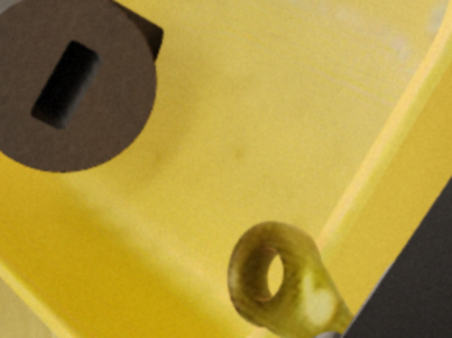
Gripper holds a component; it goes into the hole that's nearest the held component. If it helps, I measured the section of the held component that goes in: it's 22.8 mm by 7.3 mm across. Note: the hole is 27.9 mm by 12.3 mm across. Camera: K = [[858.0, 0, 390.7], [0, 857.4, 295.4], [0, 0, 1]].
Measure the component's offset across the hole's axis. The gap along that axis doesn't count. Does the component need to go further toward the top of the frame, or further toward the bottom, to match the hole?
Further toward the bottom
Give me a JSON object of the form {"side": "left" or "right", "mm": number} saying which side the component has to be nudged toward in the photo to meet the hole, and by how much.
{"side": "left", "mm": 3}
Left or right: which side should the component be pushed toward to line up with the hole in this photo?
left
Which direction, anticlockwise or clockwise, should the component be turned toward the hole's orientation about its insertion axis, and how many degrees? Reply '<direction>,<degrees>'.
clockwise,9
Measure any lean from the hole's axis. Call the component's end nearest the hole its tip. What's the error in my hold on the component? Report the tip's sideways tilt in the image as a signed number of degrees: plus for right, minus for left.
-7°
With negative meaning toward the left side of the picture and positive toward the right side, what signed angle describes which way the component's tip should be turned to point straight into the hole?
+7°
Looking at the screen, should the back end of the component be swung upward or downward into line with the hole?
upward
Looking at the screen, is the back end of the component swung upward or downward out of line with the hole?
downward
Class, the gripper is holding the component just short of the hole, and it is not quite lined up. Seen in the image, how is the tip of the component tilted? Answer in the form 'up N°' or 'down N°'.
up 10°
